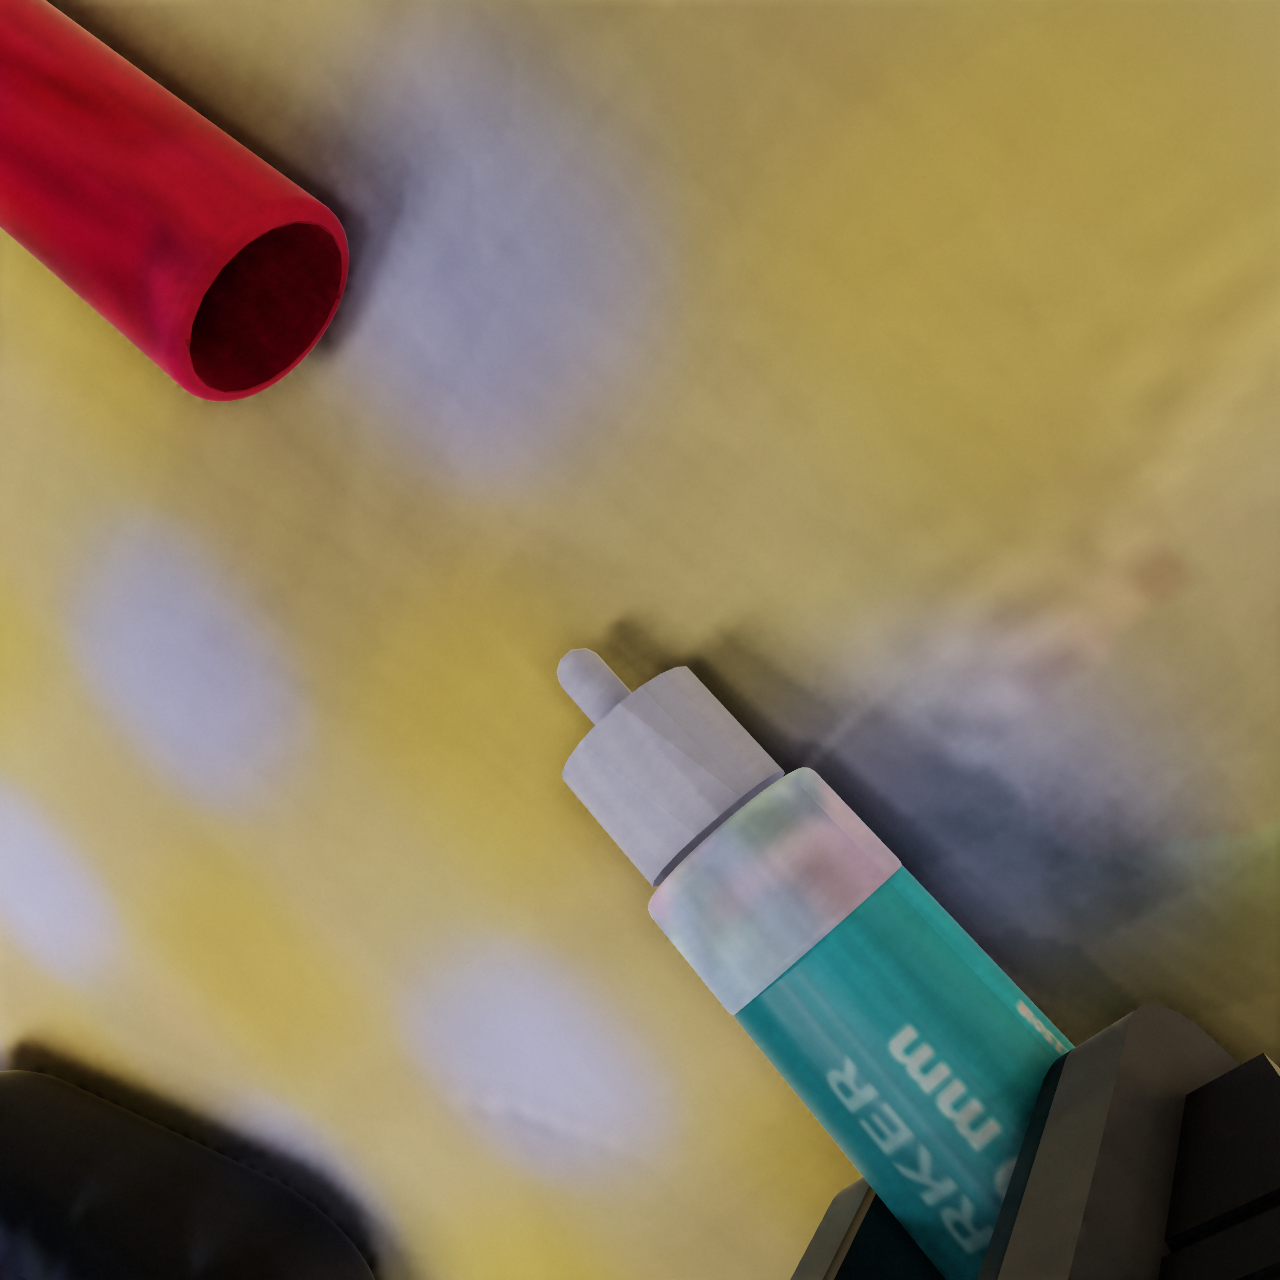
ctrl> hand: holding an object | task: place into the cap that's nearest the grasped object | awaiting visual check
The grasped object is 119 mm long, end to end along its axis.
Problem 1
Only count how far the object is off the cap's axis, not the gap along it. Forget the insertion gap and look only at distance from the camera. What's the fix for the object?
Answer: Move it toward the camera.

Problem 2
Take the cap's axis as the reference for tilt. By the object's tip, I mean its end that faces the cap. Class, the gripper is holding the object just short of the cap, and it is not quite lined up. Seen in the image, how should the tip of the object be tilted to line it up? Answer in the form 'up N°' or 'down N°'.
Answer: down 8°

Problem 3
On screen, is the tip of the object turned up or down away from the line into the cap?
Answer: up

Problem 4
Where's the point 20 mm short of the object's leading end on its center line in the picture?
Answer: x=744, y=856

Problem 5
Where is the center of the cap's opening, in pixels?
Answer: x=268, y=309

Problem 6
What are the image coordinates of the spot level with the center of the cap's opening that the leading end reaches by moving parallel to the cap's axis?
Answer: x=268, y=413

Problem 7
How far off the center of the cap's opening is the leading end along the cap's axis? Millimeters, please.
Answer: 31 mm

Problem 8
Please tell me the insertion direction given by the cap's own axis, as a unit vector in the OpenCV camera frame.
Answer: [-0.77, -0.62, 0.11]

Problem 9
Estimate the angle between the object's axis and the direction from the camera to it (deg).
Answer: 71

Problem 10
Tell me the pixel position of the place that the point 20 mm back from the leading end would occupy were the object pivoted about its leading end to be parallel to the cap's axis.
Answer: x=774, y=824

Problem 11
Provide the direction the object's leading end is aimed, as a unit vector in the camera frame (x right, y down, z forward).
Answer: [-0.65, -0.70, 0.30]

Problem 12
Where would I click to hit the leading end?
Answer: x=566, y=655

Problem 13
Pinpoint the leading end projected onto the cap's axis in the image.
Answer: x=603, y=577

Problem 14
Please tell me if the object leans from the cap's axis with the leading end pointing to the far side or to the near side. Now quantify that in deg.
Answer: 11 degrees to the far side

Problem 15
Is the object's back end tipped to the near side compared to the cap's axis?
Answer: Yes

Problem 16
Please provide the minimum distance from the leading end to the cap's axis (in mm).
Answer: 11

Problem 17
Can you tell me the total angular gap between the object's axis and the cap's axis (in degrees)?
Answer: 14
